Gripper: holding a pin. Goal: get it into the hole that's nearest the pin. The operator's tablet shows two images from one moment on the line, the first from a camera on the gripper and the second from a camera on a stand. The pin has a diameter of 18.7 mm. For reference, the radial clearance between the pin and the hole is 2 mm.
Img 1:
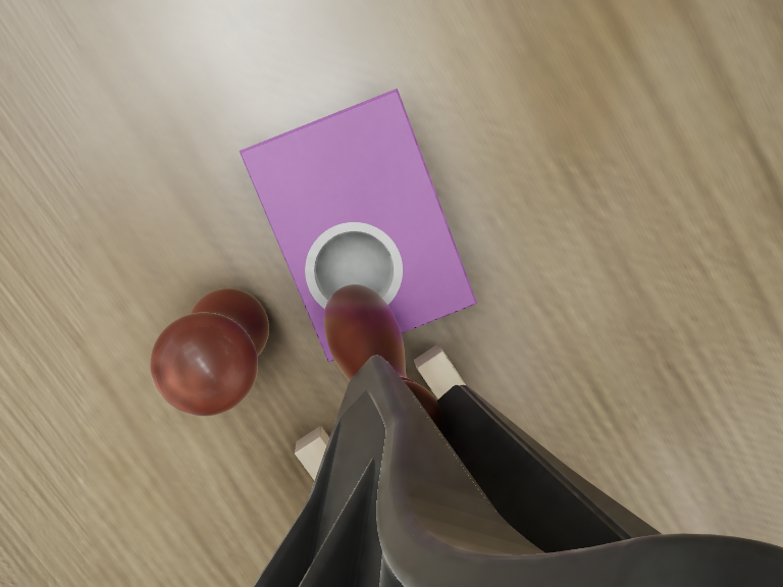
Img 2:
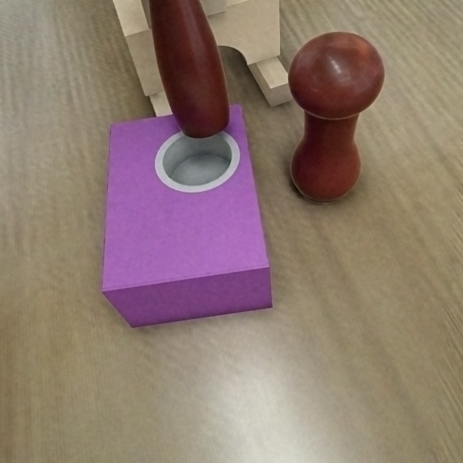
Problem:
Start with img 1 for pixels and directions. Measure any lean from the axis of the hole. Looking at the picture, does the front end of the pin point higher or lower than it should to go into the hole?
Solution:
higher
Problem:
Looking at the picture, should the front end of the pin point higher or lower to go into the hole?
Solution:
lower
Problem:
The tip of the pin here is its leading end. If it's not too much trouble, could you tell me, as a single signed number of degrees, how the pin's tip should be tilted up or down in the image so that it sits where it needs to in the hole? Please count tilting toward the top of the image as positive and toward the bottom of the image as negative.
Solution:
-9°
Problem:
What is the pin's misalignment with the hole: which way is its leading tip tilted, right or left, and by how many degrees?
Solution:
Left, 7 degrees
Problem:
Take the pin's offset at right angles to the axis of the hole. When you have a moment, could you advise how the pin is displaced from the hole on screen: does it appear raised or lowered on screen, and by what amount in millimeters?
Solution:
Lowered, 10.8 mm
